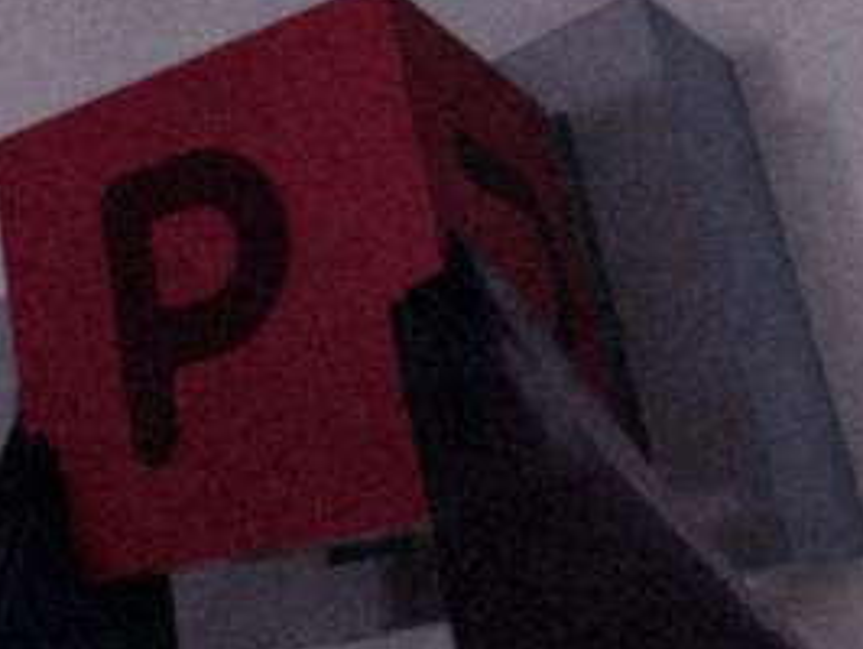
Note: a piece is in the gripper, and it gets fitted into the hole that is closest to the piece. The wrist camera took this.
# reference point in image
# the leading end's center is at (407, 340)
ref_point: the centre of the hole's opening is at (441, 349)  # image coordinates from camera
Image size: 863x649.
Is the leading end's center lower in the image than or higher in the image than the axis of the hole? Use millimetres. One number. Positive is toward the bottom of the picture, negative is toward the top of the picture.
-0.2

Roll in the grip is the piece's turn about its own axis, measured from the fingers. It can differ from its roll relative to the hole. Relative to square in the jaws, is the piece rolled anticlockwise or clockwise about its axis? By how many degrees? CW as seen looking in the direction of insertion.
8 deg clockwise

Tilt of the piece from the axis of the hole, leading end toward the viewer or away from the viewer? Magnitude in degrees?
11 deg away

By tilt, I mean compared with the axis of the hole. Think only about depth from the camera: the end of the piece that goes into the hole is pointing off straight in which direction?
Away from the camera

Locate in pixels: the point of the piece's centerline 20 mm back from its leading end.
(339, 326)

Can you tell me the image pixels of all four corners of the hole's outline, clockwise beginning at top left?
(274, 236), (566, 109), (660, 496), (326, 568)

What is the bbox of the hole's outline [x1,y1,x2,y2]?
[274, 109, 660, 568]

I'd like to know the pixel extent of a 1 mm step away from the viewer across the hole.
6.2

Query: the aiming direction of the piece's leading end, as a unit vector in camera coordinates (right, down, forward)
[0.51, 0.12, 0.85]

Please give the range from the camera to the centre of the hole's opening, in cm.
17.1 cm

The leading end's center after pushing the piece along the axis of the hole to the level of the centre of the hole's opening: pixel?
(445, 348)

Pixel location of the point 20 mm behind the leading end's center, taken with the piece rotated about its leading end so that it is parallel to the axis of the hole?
(313, 322)
